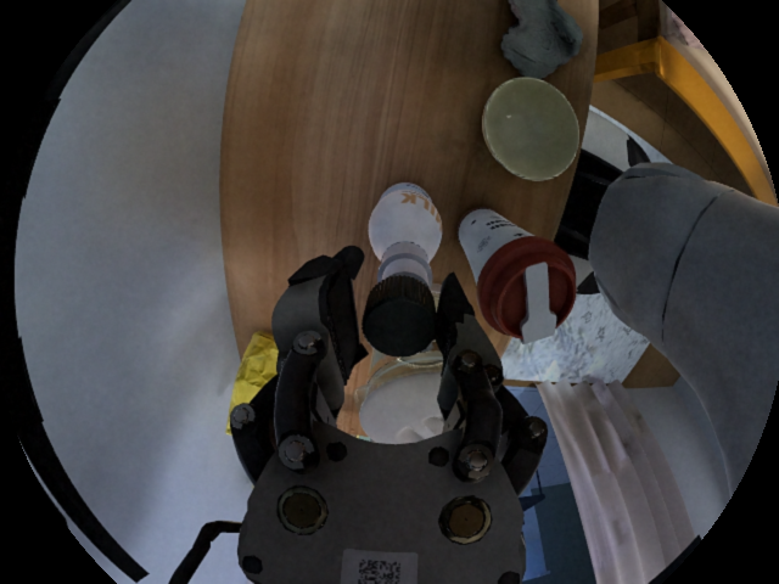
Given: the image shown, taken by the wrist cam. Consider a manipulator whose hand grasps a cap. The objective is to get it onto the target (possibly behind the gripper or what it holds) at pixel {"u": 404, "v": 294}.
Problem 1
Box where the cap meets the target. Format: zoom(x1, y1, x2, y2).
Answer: zoom(330, 240, 460, 370)
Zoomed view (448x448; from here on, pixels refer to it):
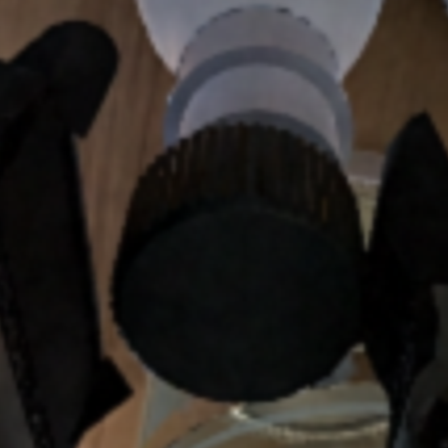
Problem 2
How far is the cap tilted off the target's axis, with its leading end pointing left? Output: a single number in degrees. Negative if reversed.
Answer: 0
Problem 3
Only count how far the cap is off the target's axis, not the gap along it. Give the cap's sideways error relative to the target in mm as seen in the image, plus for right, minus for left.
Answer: -2 mm
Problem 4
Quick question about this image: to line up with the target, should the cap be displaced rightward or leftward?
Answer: It should be displaced rightward.
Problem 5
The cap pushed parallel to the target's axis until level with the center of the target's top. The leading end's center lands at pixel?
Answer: (245, 171)
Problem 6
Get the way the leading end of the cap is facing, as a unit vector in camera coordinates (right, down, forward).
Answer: [0.05, -0.48, 0.87]
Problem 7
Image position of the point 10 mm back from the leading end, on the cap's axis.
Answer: (242, 269)
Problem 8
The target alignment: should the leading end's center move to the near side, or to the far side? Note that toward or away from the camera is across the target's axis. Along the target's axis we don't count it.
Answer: Far side
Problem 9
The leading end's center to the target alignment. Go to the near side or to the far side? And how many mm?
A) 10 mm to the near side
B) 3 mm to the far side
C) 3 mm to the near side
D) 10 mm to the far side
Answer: B
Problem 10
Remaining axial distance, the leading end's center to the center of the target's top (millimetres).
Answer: 16 mm
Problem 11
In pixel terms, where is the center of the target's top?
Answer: (257, 188)
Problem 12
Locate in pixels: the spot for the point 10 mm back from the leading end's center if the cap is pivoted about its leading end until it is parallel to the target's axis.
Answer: (242, 269)
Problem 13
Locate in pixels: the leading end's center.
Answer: (243, 227)
